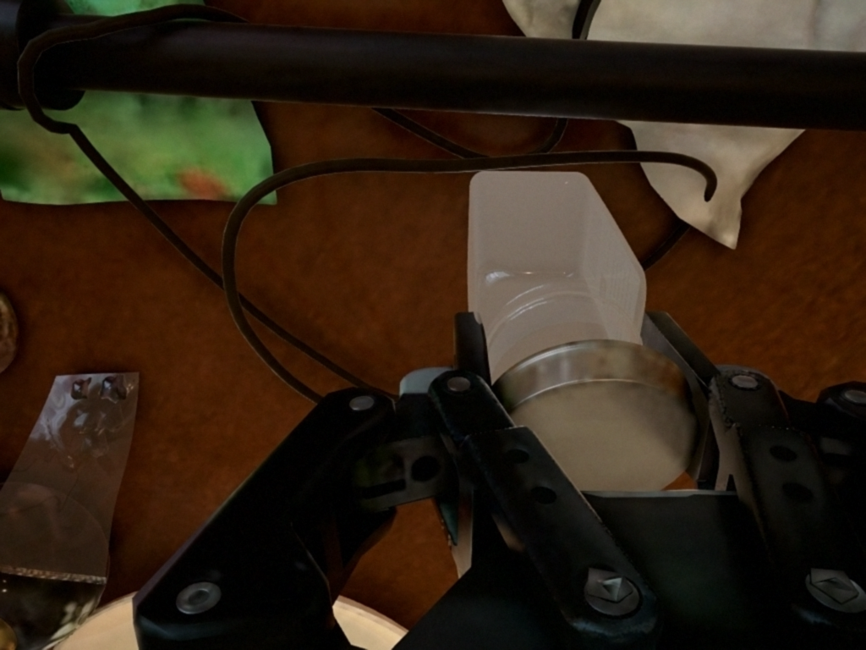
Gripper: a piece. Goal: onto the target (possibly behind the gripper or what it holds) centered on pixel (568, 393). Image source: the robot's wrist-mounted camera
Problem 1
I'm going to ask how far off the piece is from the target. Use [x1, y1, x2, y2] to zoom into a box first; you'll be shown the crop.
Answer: [420, 290, 770, 640]
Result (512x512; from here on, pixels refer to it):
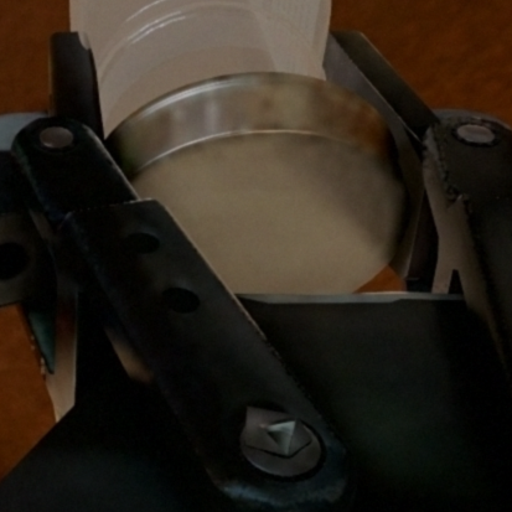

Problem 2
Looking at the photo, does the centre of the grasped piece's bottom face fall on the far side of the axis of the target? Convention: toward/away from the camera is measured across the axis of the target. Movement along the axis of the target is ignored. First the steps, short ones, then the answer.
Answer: Leading end at (238, 180), target at (217, 150)
Gap along the axis ≈ 6.2 mm
Pushed straight on, it lands at (230, 156)
Its miss has a component of 9.1 px away from the camera
Scale that way ≈ 5.26 px/mm
Offset = 9.1 / 5.26 = 1.7 mm
Answer: Yes

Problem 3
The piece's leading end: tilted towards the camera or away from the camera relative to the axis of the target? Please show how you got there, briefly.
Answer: If it were straight, the piece would be seen about 39° from end-on
It's seen about 50° from end-on
Its rear end leans 50 - 39 = 11° away from the camera, so its leading end points towards the camera
Answer: Towards

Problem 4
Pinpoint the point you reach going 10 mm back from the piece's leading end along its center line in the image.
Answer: (250, 235)

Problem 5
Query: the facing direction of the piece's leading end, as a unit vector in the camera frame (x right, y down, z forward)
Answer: [0.01, -0.66, 0.75]

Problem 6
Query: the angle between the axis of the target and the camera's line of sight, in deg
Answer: 37
